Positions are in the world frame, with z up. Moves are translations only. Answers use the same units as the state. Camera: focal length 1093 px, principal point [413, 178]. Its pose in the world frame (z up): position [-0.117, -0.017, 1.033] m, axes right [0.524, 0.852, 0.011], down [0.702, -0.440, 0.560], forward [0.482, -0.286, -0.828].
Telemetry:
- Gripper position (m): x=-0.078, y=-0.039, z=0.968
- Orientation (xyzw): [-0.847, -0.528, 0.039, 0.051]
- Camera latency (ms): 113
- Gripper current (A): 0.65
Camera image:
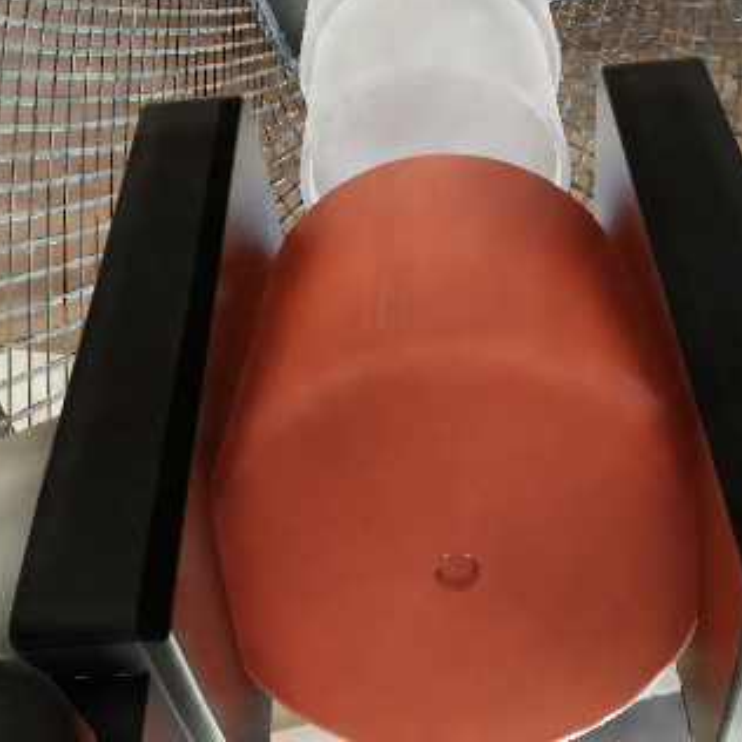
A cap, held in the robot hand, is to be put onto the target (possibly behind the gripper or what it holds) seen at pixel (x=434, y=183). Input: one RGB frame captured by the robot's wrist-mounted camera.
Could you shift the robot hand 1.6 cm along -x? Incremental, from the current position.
x=-0.016, y=0.000, z=0.000

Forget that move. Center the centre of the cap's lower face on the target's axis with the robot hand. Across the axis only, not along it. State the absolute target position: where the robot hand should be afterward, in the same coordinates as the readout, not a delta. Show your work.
Now at x=-0.078, y=-0.039, z=0.968
Move by x=-0.001, y=0.000, z=0.000
x: -0.078 - 0.001 = -0.079
y: -0.039 + 0.000 = -0.039
z: 0.968 + 0.000 = 0.968
So: x=-0.079, y=-0.039, z=0.968
